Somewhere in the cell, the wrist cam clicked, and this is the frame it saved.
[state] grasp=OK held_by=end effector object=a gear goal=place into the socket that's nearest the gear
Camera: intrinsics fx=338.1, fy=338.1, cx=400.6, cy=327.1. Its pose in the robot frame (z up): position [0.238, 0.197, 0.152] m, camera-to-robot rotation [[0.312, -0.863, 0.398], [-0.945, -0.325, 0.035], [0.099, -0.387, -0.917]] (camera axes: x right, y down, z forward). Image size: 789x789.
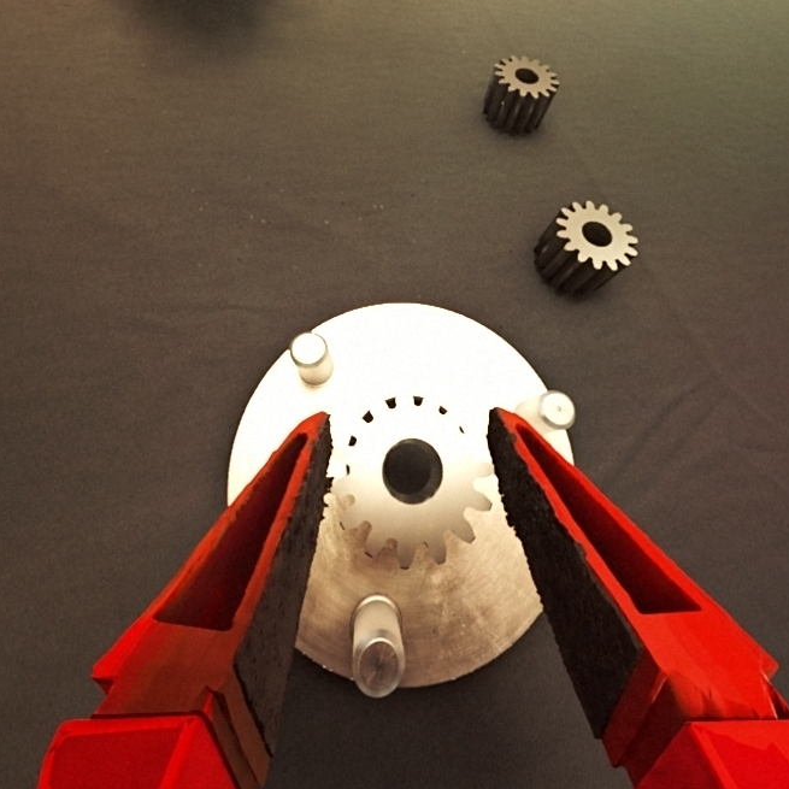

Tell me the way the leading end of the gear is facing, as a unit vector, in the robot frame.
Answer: [0.04, -0.06, -1.00]

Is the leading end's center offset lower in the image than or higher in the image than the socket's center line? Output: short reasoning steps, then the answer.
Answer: Leading end at (407, 468), socket at (409, 458)
Gap along the axis ≈ 26.3 mm
Pushed straight in, it lands at (399, 468)
Its miss has a component of 10.5 px toward the bottom of the picture
Scale that way ≈ 2.72 px/mm
Offset = 10.5 / 2.72 = 3.9 mm
So: Lower

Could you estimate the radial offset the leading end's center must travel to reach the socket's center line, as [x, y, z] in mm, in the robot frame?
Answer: [4.9, -2.6, 0.0]

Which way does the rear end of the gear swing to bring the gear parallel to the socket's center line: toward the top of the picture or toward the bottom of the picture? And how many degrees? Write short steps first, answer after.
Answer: Leading end at (407, 468)
20 mm back along its center line: (411, 469)
If it were straight, that would be at (416, 467)
The difference has a component of 1.6 px toward the bottom of the picture
At about 4.04 px/mm, that's 1.6 / 4.04 = 0.4 mm
Its rear end leans asin(0.4 / 20) = 1° that way, so its leading end points toward the top of the picture
So: 1° up

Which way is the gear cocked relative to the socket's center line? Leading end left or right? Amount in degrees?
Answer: 4° right

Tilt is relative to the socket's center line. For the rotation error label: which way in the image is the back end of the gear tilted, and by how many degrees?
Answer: Left, 4°

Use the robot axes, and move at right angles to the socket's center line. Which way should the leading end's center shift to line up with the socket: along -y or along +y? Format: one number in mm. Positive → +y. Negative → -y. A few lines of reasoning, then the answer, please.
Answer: Move right ≈ 4.0 mm, along [0.31, -0.95, 0.00]
Move toward the bottom of the picture ≈ -3.9 mm, along [-0.95, -0.31, 0.00]
y: 4.0 × -0.95 + -3.9 × -0.31 = -2.6 mm
So: -2.6

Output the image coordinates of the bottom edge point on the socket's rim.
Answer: (410, 531)

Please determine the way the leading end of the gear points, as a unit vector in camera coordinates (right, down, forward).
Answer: [-0.03, 0.37, 0.93]

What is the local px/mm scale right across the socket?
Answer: 2.5

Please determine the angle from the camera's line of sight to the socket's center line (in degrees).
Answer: 7
